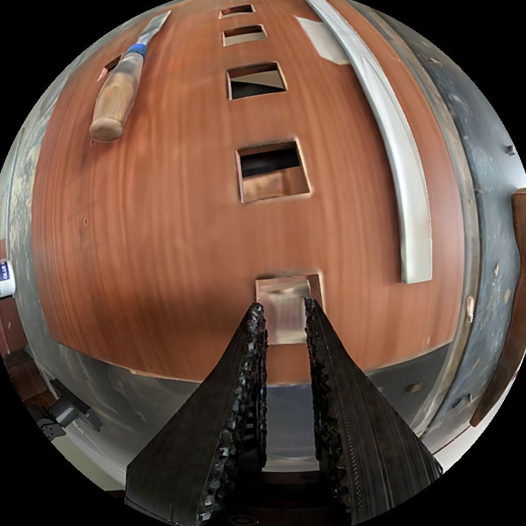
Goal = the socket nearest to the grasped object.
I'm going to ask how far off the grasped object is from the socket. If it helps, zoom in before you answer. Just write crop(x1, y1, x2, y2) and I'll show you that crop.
crop(210, 220, 360, 370)
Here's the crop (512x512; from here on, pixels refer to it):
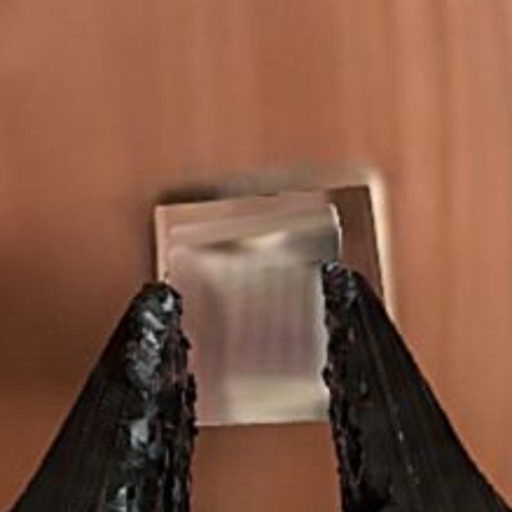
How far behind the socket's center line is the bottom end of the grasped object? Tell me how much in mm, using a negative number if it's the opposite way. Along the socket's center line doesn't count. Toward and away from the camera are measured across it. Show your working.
Leading end at [255, 312], socket at [268, 290]
Gap along the axis ≈ 11.5 mm
Pushed straight in, it lands at [254, 284]
Its miss has a component of 6.4 px toward the viewer
Scale that way ≈ 6.05 px/mm
Offset = 6.4 / 6.05 = 1.1 mm
Answer: -1.1
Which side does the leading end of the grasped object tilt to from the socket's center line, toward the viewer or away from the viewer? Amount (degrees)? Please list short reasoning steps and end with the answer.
Leading end at [255, 312]
10 mm back along its center line: [255, 362]
If it were straight, that would be at [256, 342]
The difference has a component of 21.6 px away from the viewer
At about 7.16 px/mm, that's 21.6 / 7.16 = 3.0 mm
Its back end leans asin(3.0 / 10) = 17° that way, so its leading end points toward the viewer
Answer: toward, 17°
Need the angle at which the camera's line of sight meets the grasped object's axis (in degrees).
40°
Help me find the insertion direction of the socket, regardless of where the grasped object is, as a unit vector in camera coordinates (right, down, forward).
[0.10, -0.13, 0.99]
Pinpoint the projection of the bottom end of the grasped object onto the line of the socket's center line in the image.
[271, 318]
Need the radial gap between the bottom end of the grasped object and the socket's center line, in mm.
2.3 mm
